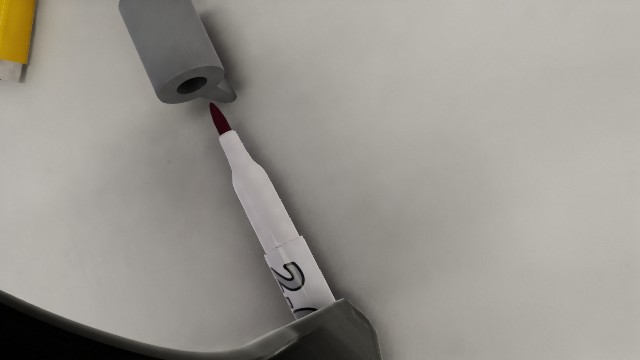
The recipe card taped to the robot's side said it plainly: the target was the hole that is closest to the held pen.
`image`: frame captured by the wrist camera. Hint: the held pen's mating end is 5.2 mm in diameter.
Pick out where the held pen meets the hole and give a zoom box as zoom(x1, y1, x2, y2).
zoom(120, 20, 320, 220)
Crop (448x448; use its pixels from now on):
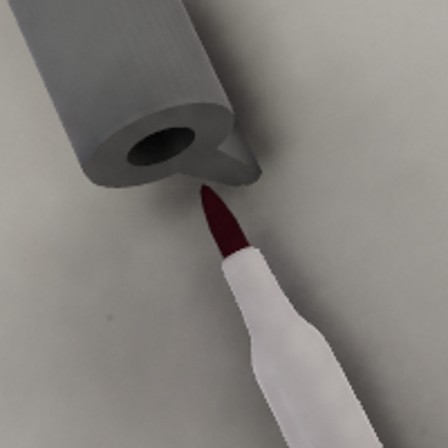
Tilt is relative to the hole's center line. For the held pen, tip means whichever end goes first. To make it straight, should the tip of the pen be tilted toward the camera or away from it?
The tip should be tilted 4° away from the camera.
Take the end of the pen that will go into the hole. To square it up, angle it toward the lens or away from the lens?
Away from the lens
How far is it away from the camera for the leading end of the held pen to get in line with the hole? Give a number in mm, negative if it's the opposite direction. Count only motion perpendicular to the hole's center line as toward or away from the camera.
-1
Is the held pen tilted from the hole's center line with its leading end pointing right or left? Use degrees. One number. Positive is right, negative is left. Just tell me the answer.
-2
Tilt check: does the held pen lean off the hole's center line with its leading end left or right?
left
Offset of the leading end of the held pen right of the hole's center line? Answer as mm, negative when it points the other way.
2
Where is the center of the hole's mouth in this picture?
[161, 146]
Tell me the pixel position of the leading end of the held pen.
[202, 185]
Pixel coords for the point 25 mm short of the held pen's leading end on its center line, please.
[302, 381]
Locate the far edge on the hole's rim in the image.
[167, 159]
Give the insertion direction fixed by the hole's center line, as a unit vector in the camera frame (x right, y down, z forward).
[-0.43, -0.88, 0.18]
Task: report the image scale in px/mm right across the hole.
9.0
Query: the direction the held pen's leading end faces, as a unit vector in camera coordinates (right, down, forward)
[-0.46, -0.88, 0.11]
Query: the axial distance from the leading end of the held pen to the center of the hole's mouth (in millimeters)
6 mm
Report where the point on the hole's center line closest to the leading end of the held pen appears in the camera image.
[181, 192]
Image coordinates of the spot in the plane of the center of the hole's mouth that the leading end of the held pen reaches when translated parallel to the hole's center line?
[182, 139]
